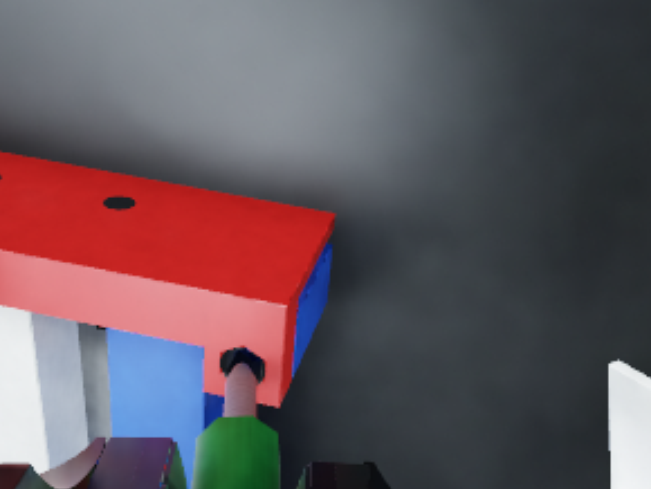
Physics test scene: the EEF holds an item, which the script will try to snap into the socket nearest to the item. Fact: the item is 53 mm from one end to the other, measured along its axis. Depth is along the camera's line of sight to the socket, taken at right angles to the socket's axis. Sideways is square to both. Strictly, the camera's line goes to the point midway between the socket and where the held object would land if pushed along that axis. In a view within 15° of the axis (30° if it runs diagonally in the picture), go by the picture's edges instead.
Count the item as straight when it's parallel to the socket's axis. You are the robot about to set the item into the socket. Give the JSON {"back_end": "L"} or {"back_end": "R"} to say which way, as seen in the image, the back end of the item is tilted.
{"back_end": "R"}
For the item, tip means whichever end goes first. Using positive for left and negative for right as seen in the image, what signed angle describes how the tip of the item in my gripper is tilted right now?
14.2°
